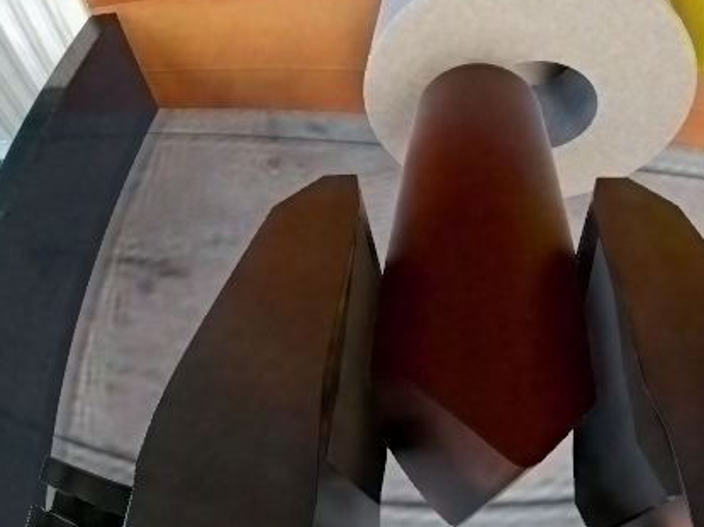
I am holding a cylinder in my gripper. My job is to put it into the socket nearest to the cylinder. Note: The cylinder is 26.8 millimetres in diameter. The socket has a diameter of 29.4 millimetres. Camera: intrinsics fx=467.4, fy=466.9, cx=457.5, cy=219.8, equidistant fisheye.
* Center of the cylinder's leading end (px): (478, 119)
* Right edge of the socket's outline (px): (597, 106)
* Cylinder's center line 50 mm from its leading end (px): (481, 312)
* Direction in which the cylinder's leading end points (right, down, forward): [0.02, -0.67, 0.74]
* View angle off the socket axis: 46 deg
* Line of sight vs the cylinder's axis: 30 deg
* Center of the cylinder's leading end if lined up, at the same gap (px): (537, 131)
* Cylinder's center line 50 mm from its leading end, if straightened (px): (482, 356)
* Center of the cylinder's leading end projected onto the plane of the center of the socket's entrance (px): (477, 98)
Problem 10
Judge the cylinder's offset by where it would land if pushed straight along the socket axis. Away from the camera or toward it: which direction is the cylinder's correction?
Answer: Away from the camera.
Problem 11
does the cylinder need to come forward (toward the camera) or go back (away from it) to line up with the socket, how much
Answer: back, 5.1 mm
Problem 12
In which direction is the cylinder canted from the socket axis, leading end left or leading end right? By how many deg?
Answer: Left, 1 deg
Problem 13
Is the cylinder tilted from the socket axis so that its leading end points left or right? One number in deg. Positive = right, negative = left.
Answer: -1
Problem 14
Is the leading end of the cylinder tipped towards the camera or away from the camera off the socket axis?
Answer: Away
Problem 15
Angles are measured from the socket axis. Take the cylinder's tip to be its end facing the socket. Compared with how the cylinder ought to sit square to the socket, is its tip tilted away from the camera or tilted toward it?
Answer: Away from the camera
